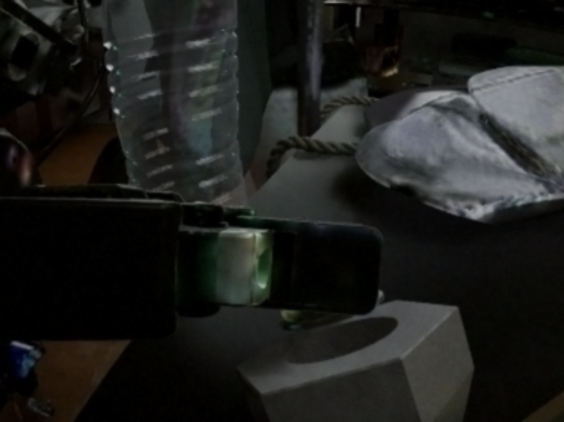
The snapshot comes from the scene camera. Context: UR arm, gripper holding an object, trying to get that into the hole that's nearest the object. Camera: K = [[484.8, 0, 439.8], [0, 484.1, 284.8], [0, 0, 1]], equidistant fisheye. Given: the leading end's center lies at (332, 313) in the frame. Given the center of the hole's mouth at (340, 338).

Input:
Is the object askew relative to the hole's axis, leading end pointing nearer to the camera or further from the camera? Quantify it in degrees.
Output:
0 degrees
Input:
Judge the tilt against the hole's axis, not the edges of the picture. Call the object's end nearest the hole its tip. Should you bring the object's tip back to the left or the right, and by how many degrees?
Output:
The right, 2°
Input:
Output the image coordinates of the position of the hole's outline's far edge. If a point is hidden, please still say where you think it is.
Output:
(336, 325)
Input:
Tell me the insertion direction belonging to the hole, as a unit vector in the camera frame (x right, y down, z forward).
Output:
[0.26, 0.94, 0.21]
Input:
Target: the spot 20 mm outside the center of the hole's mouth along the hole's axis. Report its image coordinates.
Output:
(319, 273)
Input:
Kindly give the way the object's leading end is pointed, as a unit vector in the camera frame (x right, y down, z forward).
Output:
[0.23, 0.95, 0.20]
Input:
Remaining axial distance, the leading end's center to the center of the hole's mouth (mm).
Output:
7.4 mm
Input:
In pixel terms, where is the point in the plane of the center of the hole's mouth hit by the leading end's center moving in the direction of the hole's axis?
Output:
(340, 336)
